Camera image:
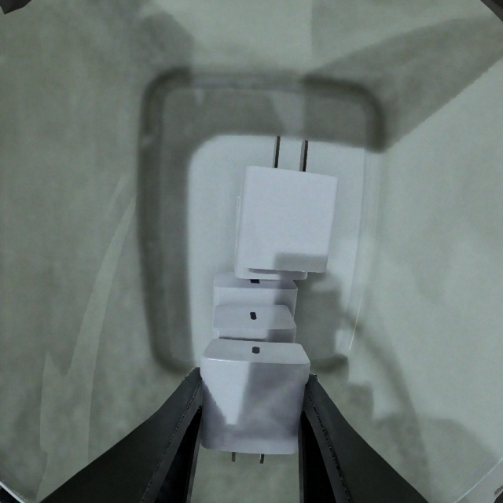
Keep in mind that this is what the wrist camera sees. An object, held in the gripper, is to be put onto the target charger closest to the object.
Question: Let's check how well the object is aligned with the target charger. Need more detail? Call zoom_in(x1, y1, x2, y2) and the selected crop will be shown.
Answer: zoom_in(160, 280, 340, 460)
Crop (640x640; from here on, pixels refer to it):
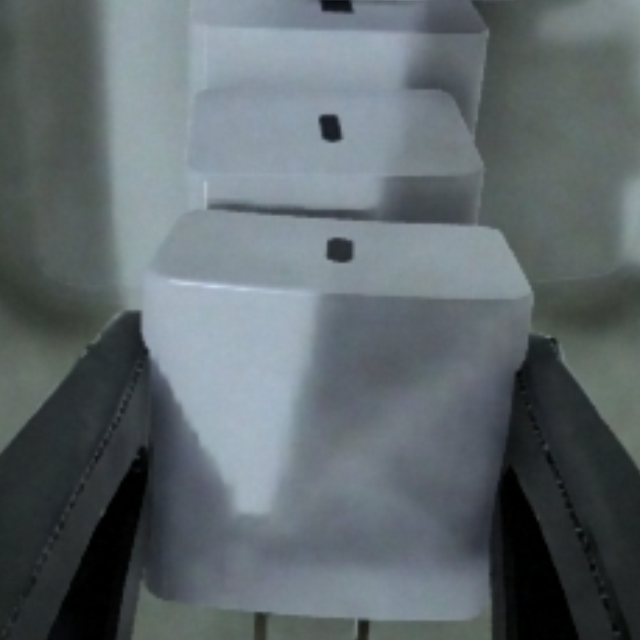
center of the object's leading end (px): (330, 369)
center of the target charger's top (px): (331, 303)
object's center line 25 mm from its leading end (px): (324, 469)
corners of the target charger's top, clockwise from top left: (189, 174), (483, 172), (448, 401), (198, 407)
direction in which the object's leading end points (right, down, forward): [0.03, 0.06, 1.00]
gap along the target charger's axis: 13 mm
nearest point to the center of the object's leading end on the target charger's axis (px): (339, 366)
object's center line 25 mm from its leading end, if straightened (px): (349, 519)
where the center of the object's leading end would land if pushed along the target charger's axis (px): (323, 306)
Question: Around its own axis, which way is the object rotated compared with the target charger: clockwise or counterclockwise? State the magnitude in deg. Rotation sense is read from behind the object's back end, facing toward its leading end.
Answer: clockwise, 1 degree
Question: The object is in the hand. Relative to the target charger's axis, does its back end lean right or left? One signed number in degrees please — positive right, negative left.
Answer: -4
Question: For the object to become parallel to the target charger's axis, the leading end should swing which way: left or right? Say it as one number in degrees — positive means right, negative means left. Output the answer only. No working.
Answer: -4
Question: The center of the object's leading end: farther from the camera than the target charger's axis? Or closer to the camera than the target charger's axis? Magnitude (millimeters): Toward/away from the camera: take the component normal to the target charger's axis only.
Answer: 0 mm
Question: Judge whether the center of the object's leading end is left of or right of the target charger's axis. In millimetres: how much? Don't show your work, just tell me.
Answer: left, 1 mm
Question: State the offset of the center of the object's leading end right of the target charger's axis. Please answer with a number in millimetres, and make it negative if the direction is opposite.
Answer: -1
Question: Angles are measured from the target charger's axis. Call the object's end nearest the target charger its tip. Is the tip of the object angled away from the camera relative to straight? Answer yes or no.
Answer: yes
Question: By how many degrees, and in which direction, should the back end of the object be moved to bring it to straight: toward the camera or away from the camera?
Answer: 18°, away from the camera
